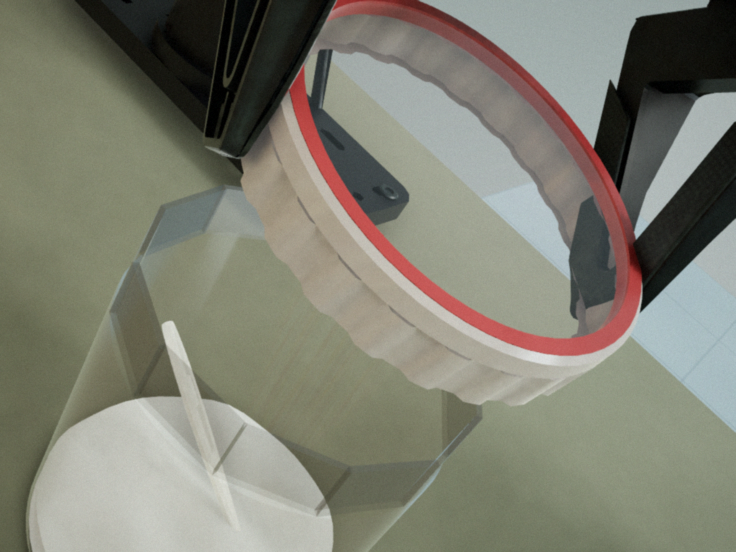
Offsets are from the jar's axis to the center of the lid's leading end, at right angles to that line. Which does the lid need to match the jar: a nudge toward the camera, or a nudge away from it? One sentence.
It needs a nudge toward the camera.
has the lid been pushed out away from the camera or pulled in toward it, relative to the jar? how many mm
pushed out away from the camera, 10.2 mm
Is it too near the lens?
No
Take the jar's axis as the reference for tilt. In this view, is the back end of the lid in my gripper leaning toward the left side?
No
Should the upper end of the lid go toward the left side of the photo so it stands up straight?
Yes
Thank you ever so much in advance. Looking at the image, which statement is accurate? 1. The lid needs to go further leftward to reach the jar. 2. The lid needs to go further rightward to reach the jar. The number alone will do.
1
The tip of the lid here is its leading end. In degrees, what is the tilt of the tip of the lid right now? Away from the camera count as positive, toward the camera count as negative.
+9°
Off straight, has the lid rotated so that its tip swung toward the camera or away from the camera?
Away from the camera
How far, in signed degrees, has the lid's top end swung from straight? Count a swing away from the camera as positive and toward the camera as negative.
-9°
